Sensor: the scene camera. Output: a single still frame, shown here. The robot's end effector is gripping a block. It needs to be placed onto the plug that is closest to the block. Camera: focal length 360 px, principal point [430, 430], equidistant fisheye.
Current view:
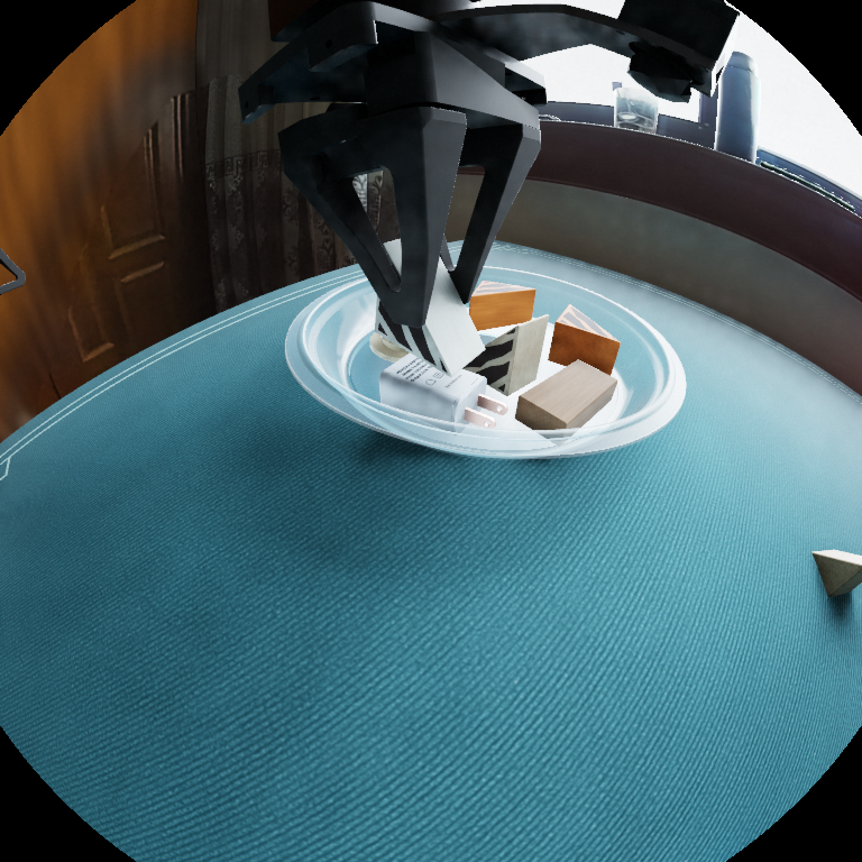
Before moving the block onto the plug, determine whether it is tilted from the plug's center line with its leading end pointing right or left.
left
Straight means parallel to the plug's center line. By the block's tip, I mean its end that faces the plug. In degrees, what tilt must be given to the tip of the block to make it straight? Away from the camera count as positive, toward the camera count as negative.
-10°
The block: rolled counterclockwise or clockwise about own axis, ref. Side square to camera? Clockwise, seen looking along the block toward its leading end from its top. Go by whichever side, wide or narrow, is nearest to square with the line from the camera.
clockwise
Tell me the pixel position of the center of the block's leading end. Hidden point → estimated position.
[429, 340]
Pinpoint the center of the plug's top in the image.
[433, 373]
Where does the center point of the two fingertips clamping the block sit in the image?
[433, 312]
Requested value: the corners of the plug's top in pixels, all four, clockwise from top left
[379, 371], [411, 350], [487, 375], [459, 402]
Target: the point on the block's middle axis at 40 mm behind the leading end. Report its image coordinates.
[447, 257]
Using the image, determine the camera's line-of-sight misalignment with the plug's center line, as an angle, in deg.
59°
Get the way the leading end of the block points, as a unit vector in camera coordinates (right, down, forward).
[-0.16, 0.63, 0.76]
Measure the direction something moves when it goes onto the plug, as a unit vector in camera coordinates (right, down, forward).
[-0.01, 0.76, 0.65]
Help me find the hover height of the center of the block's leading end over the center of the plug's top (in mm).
17.2 mm
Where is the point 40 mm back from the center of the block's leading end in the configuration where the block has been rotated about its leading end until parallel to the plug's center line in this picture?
[430, 250]
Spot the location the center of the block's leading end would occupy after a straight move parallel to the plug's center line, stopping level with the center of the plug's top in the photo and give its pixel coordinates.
[429, 373]
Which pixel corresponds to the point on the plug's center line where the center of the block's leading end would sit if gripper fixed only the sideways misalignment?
[433, 339]
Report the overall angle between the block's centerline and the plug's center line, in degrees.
13°
